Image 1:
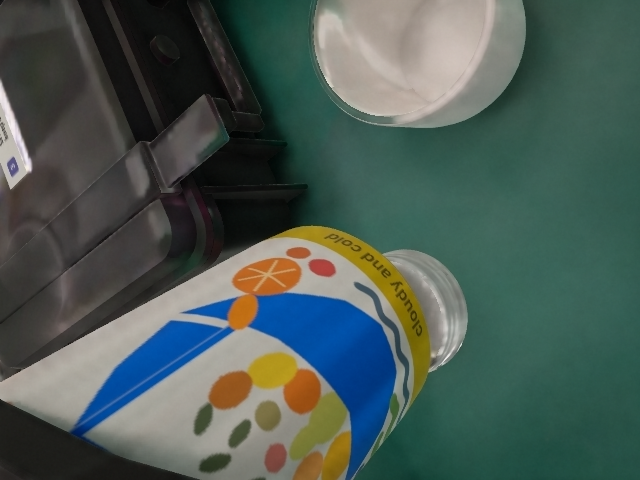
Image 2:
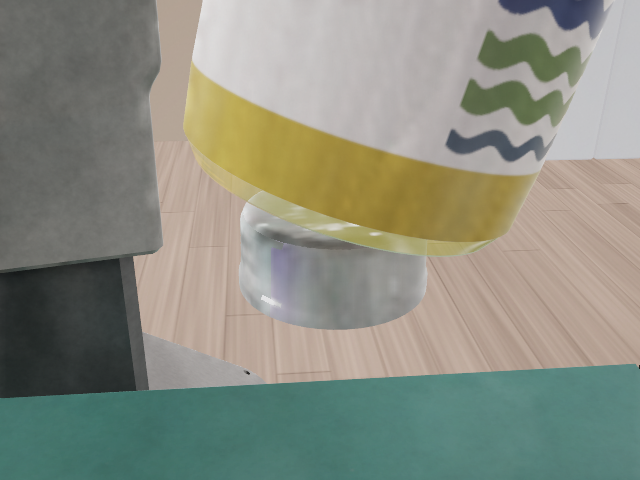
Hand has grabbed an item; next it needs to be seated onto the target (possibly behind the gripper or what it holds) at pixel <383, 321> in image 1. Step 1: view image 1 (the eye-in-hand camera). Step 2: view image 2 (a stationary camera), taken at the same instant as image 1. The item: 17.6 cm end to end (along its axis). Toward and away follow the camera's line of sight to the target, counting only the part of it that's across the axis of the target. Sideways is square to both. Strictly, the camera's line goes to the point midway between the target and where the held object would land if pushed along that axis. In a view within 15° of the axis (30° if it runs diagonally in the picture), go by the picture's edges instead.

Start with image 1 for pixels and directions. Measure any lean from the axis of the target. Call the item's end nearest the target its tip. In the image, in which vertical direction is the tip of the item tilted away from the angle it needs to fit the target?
Up
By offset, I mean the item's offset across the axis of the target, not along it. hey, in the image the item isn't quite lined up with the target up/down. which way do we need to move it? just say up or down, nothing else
down
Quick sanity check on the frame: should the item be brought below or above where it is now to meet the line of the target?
Below
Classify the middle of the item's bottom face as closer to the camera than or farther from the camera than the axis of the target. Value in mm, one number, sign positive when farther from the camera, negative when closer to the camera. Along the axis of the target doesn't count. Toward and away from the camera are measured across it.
+8
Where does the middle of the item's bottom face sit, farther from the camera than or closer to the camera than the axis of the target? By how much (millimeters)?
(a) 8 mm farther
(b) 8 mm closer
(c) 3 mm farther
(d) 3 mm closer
a
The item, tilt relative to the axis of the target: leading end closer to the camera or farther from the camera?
Closer
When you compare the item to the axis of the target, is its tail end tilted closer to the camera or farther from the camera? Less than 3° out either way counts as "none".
Farther
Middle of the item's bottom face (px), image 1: (340, 318)
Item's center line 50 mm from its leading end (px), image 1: (232, 409)
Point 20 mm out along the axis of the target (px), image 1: (350, 335)
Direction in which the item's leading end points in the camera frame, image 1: [0.56, -0.35, 0.75]
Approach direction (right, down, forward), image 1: [0.55, -0.09, 0.83]
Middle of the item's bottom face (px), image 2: (344, 183)
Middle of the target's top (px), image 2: (334, 206)
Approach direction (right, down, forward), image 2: [-0.01, 0.90, 0.43]
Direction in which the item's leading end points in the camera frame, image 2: [-0.28, 0.89, 0.37]
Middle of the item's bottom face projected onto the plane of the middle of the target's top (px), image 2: (343, 226)
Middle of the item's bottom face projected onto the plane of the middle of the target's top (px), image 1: (355, 313)
